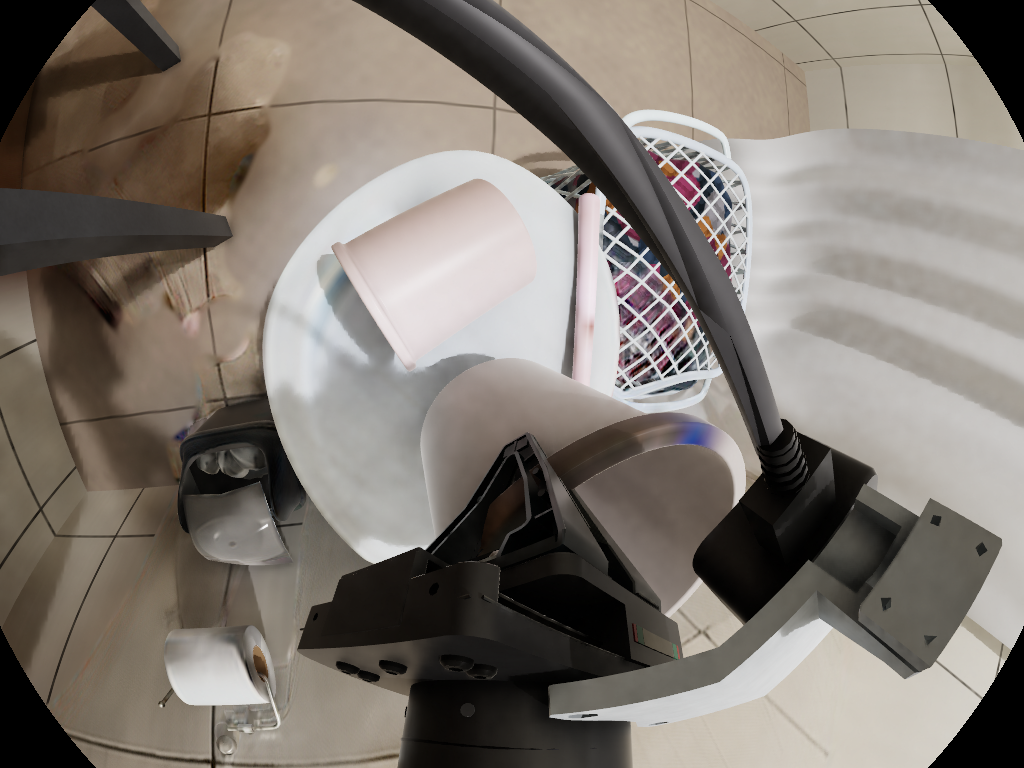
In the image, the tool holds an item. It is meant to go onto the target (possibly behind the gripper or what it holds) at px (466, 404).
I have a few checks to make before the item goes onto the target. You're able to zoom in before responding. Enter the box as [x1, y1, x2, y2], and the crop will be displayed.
[290, 220, 700, 630]
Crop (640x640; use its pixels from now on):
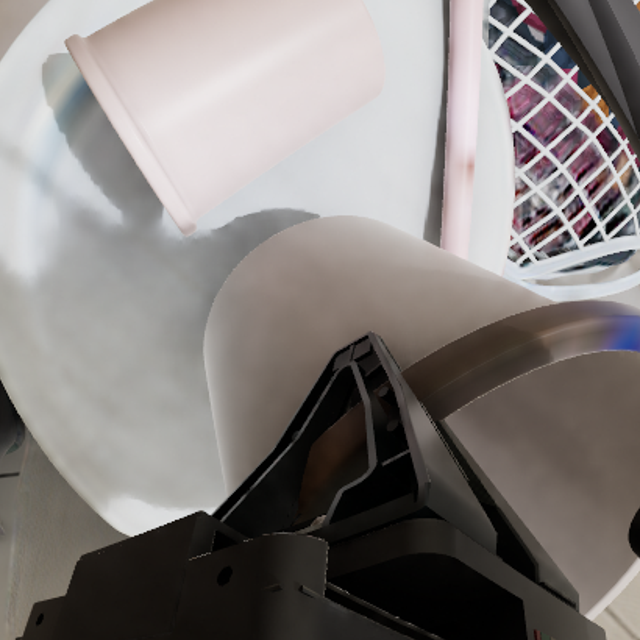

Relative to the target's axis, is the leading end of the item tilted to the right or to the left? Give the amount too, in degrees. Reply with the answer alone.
1 degree right

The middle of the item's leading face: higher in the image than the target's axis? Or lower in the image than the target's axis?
lower

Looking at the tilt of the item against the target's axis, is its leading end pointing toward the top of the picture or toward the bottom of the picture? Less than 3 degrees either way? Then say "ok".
ok
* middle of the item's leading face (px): [329, 337]
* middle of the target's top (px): [275, 287]
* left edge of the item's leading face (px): [203, 359]
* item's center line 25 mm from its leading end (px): [347, 360]
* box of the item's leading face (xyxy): [203, 214, 440, 440]
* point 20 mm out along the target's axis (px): [285, 300]
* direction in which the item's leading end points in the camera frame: [-0.37, -0.35, 0.86]
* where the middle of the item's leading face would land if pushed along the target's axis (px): [293, 292]
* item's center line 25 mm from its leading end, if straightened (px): [347, 359]
